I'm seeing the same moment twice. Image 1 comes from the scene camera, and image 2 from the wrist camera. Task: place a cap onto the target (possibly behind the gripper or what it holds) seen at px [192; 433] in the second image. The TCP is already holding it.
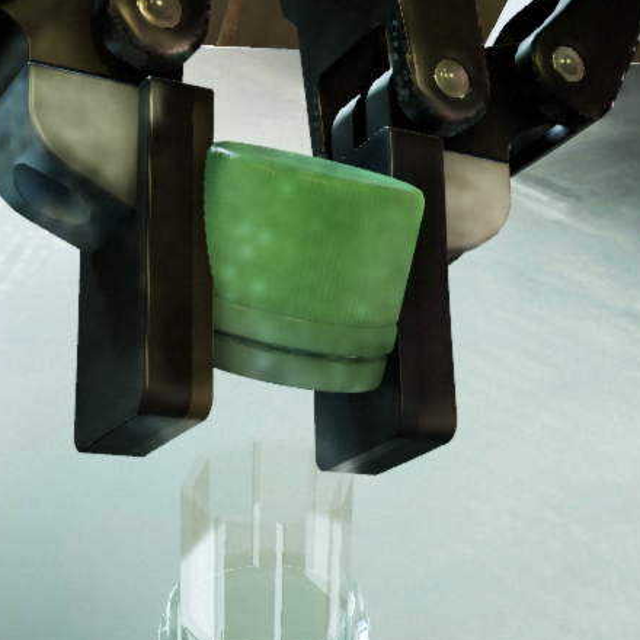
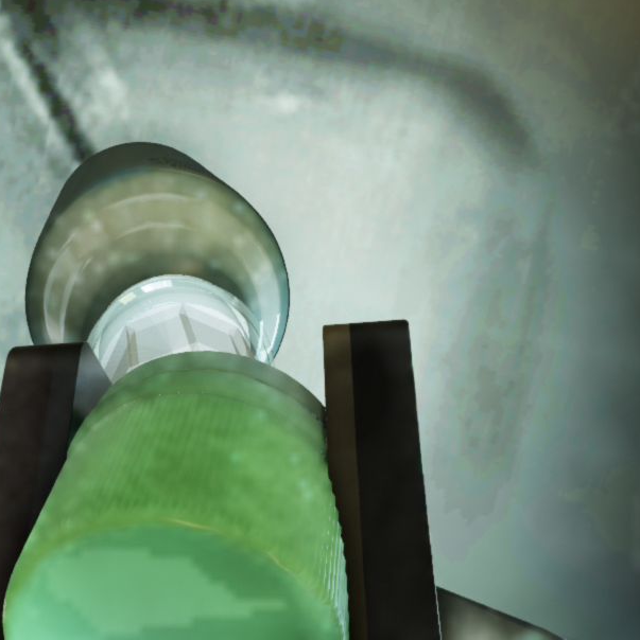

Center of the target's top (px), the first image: (268, 479)
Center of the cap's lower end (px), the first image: (272, 360)
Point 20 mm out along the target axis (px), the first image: (271, 329)
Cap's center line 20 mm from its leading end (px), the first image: (312, 189)
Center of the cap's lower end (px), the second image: (215, 468)
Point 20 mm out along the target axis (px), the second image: (213, 512)
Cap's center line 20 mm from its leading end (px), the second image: (175, 631)
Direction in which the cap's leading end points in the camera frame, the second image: [0.17, -0.35, 0.92]
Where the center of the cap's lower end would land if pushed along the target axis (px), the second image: (196, 406)
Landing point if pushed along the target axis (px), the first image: (270, 493)
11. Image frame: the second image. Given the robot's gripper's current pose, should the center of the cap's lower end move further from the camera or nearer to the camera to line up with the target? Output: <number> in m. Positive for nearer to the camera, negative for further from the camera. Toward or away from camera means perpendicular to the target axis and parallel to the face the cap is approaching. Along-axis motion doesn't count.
-0.0029
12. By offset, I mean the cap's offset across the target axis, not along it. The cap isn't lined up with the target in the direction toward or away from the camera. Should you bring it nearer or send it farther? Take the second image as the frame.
Farther
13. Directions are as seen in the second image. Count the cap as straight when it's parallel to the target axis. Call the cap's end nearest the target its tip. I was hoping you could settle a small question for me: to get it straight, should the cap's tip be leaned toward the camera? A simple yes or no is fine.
No
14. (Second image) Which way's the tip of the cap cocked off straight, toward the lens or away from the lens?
Toward
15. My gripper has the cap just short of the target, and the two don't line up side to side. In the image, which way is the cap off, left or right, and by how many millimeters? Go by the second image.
Right, 1.2 mm
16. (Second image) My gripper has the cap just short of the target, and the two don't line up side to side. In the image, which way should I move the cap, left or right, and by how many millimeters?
Left, 1.2 mm
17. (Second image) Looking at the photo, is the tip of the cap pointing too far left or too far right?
It's pointing too far right.
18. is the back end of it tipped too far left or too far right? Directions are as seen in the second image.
left
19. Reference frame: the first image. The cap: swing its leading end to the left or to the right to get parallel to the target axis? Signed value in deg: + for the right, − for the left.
+12
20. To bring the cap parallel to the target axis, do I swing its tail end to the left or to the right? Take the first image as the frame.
Left
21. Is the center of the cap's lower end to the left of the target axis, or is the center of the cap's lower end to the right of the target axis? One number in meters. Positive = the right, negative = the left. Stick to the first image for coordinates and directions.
+0.0002
